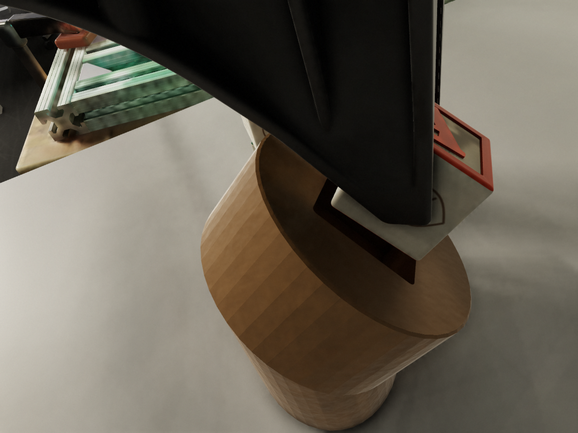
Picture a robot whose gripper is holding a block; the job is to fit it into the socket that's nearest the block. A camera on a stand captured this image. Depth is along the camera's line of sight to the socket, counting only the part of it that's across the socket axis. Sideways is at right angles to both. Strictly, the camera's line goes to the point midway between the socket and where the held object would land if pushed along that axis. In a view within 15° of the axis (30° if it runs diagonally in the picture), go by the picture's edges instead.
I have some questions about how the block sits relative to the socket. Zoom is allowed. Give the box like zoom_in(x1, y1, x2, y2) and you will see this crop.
zoom_in(190, 80, 490, 380)
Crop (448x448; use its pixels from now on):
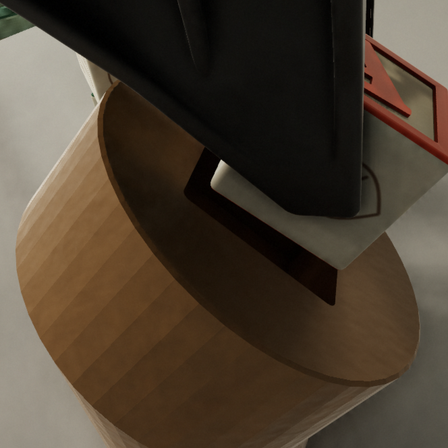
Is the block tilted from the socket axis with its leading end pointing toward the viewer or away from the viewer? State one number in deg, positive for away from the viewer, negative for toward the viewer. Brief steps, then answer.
If it were straight, the block would be seen about 65° from end-on
It's seen about 59° from end-on
Its tail end leans 65 - 59 = 6° toward the viewer, so its leading end points away from the viewer
So: 6
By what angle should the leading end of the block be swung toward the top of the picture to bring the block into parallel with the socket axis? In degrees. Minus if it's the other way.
3
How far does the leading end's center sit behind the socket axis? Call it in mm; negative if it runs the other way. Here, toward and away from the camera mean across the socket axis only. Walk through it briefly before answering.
Leading end at (286, 189), socket at (271, 204)
Gap along the axis ≈ 4.8 mm
Pushed straight in, it lands at (271, 204)
Its miss has a component of 0.5 px away from the viewer
Scale that way ≈ 2.18 px/mm
Offset = 0.5 / 2.18 = 0.2 mm
So: 0.2
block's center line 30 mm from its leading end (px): (384, 79)
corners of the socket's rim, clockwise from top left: (217, 118), (341, 213), (335, 309), (181, 194)
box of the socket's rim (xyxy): [181, 118, 341, 309]
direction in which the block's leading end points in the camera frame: [-0.45, 0.63, 0.63]
